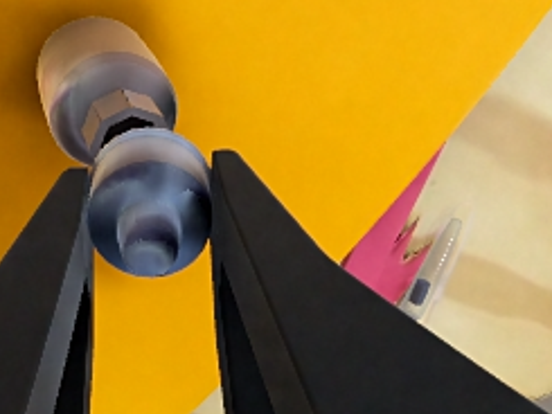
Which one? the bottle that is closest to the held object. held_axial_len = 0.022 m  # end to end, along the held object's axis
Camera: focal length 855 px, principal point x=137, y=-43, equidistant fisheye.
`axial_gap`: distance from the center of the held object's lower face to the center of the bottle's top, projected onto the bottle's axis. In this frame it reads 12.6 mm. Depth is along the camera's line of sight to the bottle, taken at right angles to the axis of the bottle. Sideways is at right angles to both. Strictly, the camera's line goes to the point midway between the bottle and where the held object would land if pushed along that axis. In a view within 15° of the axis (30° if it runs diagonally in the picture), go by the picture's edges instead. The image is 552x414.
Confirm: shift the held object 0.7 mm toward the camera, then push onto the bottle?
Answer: Not yet. Swing the held object's tail end 9° right and 9° away from the camera, pivoting on its leading end. Then make that move, and push it straight on.
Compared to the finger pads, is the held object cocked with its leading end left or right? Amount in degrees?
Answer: Right, 1°
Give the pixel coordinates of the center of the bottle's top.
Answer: x=132, y=146
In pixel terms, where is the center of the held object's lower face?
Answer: x=151, y=186
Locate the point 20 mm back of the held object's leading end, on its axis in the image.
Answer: x=151, y=249
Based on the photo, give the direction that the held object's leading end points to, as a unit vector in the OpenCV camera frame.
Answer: [0.02, -0.10, 0.99]
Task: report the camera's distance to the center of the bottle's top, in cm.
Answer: 12.7 cm
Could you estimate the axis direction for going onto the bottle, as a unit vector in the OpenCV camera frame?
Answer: [-0.19, -0.17, 0.97]
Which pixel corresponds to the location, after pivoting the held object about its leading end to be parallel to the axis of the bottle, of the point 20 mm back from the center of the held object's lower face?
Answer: x=188, y=258
